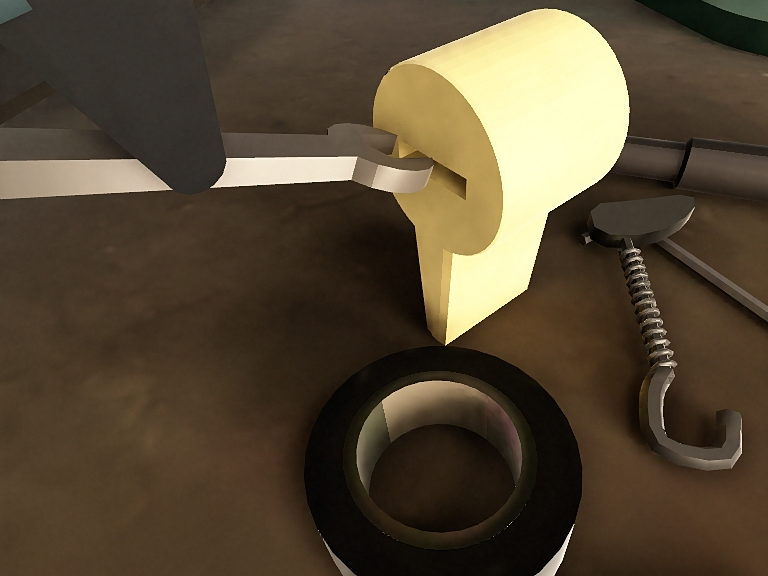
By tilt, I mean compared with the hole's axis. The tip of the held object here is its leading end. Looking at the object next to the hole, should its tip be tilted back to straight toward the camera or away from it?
Its tip should be tilted back toward the camera.

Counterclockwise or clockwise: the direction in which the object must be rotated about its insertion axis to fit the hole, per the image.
counterclockwise

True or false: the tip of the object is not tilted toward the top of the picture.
True

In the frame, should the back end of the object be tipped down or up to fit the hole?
down

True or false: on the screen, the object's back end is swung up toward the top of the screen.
True

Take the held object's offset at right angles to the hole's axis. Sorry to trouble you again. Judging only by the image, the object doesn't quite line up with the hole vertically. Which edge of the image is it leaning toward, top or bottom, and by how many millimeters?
Top, 4 mm
